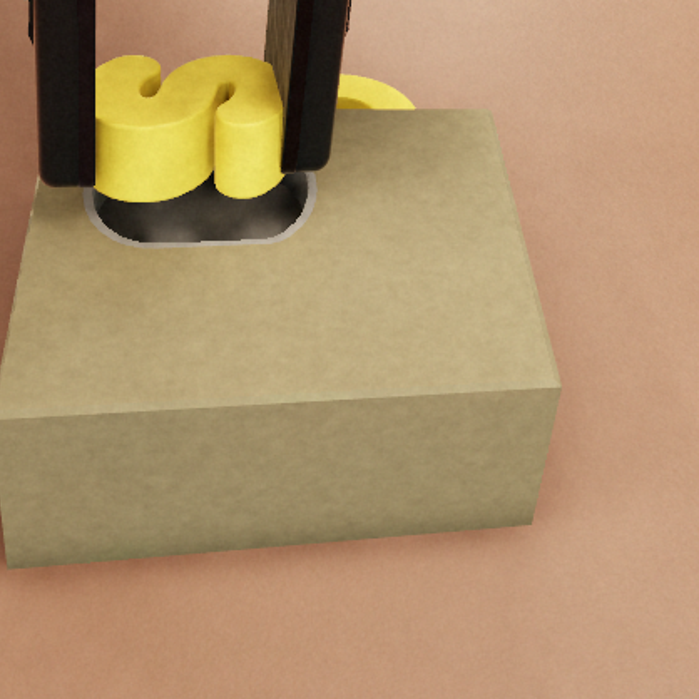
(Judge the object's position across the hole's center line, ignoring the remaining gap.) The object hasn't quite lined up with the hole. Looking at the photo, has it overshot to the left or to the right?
It has overshot to the left.

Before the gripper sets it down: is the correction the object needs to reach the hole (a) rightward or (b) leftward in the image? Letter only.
a

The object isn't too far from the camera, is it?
Yes, it is.

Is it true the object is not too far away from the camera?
No

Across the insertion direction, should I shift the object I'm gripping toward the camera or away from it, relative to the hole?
I should shift it toward the camera.

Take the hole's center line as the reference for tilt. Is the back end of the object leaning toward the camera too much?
No
